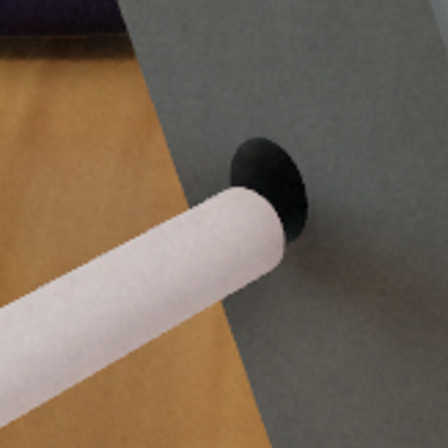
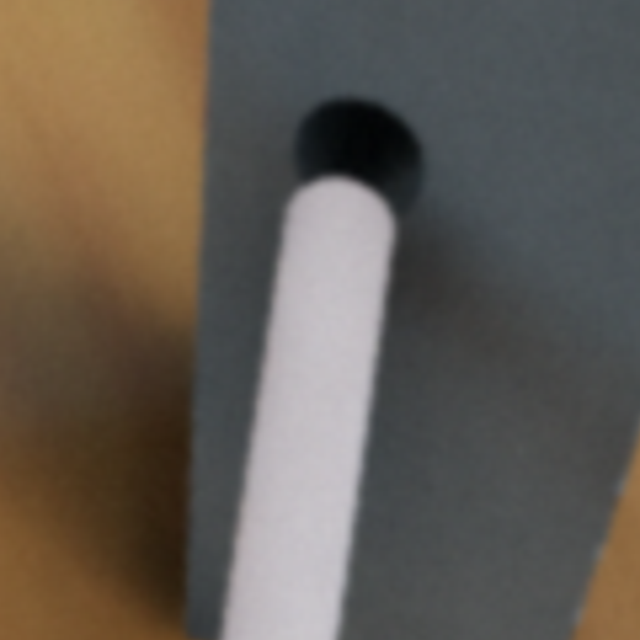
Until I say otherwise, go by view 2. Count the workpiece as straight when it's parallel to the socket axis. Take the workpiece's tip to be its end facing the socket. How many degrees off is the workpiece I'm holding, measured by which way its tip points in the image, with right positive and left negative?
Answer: -6°
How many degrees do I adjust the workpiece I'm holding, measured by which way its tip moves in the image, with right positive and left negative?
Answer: 6°
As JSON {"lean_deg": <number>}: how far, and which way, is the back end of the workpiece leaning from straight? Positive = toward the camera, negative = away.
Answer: {"lean_deg": -5}
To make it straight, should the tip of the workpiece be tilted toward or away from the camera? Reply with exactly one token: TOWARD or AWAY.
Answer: AWAY
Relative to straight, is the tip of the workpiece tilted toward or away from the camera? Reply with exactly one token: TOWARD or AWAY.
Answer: TOWARD
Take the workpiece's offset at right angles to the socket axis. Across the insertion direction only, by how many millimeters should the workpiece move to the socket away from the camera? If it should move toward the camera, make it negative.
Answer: -2.3 mm
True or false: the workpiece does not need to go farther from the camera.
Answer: True
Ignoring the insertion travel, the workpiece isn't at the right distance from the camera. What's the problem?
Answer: It's too far from the camera.
